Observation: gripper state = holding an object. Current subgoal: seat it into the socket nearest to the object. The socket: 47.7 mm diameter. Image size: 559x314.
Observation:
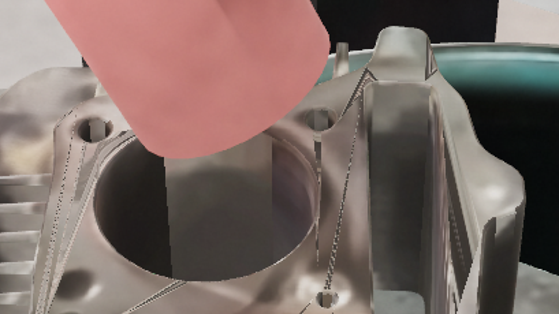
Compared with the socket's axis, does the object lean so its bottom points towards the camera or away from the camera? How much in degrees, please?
Towards, 9 deg

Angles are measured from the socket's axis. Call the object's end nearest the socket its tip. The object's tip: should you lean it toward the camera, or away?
away

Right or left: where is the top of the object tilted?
left

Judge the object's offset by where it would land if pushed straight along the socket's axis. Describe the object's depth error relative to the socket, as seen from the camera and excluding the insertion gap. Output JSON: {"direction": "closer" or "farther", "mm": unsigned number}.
{"direction": "farther", "mm": 13.2}

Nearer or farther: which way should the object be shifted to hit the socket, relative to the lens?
Nearer
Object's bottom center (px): [232, 83]
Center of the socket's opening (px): [206, 197]
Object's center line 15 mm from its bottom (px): [199, 30]
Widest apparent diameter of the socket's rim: 222 px
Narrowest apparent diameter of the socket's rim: 158 px
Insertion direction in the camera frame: [-0.01, 0.70, 0.72]
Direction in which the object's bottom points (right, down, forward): [0.43, 0.71, 0.56]
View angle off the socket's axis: 44 deg
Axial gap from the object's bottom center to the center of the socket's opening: 21.0 mm
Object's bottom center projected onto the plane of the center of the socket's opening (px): [234, 153]
